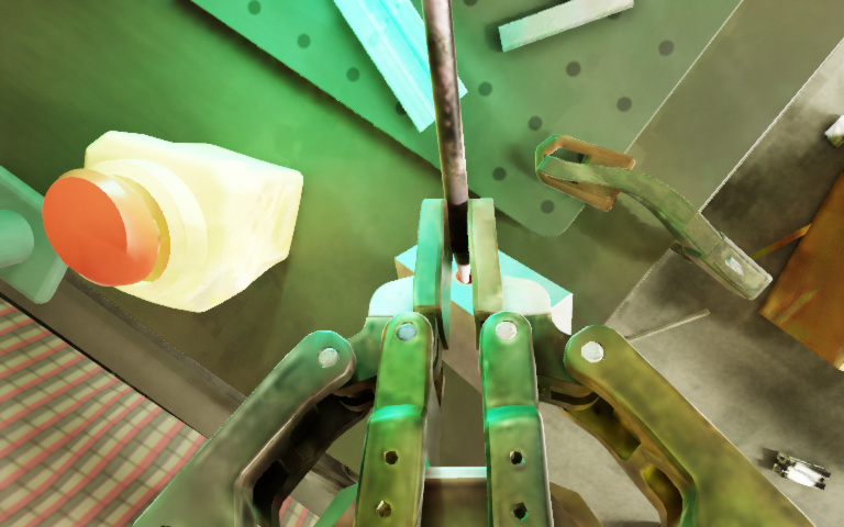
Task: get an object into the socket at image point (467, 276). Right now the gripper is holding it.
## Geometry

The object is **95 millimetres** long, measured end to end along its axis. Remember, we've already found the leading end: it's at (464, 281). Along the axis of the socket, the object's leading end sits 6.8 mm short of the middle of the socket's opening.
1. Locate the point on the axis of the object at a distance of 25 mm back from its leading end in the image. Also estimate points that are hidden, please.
(458, 216)
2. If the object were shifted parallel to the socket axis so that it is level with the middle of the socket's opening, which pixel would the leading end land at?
(466, 296)
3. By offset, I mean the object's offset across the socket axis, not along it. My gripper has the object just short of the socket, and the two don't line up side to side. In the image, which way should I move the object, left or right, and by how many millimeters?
Right, 1.0 mm
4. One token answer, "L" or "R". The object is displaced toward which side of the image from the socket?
L
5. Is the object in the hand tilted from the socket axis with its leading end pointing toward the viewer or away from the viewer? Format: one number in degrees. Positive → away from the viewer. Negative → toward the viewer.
-0.7
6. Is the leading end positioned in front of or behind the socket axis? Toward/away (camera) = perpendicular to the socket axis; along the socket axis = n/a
In front
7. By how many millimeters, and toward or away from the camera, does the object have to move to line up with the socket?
10.1 mm away from the camera.
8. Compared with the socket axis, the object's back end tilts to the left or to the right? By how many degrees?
0.6 degrees right
